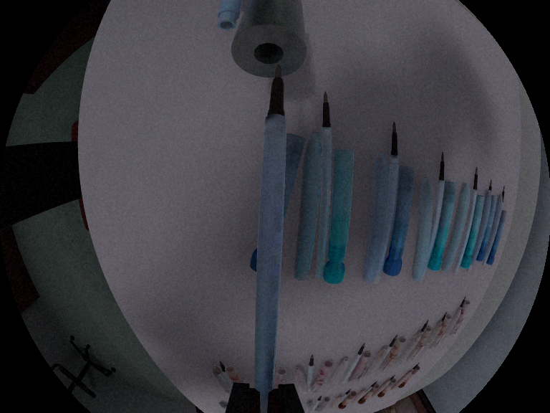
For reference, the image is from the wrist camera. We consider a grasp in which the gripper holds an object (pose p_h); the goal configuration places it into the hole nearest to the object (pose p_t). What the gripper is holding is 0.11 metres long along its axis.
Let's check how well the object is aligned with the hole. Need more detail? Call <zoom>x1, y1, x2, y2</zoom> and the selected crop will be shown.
<zoom>200, 20, 330, 150</zoom>
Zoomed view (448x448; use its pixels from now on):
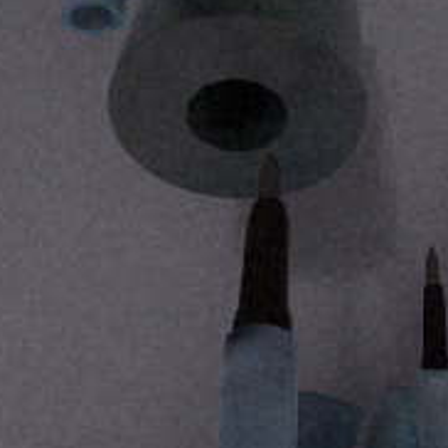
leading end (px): [271, 155]
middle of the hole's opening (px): [236, 117]
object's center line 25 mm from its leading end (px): [258, 390]
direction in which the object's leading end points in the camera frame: [0.05, -0.99, 0.10]
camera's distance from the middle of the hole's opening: 6.4 cm
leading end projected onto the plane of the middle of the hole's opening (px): [273, 134]
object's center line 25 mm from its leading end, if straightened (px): [257, 389]
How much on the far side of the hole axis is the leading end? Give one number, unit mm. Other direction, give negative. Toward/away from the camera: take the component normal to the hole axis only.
1.9
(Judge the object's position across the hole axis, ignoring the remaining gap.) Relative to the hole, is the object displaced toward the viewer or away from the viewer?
Away from the viewer
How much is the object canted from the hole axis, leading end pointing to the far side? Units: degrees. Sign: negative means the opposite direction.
-1
